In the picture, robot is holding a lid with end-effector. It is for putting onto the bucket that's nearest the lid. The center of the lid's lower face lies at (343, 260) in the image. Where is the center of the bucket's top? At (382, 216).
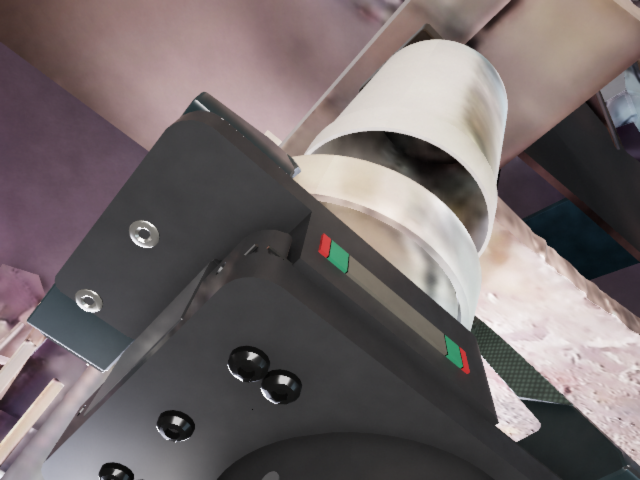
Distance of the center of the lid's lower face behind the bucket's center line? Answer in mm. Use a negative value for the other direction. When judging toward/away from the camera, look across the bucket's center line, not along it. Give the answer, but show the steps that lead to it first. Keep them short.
Leading end at (343, 260), bucket at (382, 216)
Gap along the axis ≈ 41.7 mm
Pushed straight on, it lands at (372, 192)
Its miss has a component of 18.4 px toward the viewer
Scale that way ≈ 1.67 px/mm
Offset = 18.4 / 1.67 = 11.0 mm
Final answer: -11.0
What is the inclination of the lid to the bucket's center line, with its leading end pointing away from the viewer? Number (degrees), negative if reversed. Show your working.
If it were straight, the lid would be seen about 50° from end-on
It's seen about 51° from end-on
Its back end leans 51 - 50 = 1° away from the viewer, so its leading end points toward the viewer
Final answer: -1
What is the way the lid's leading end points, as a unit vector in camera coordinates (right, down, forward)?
[0.34, -0.69, 0.64]
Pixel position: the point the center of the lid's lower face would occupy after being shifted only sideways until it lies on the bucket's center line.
(355, 284)
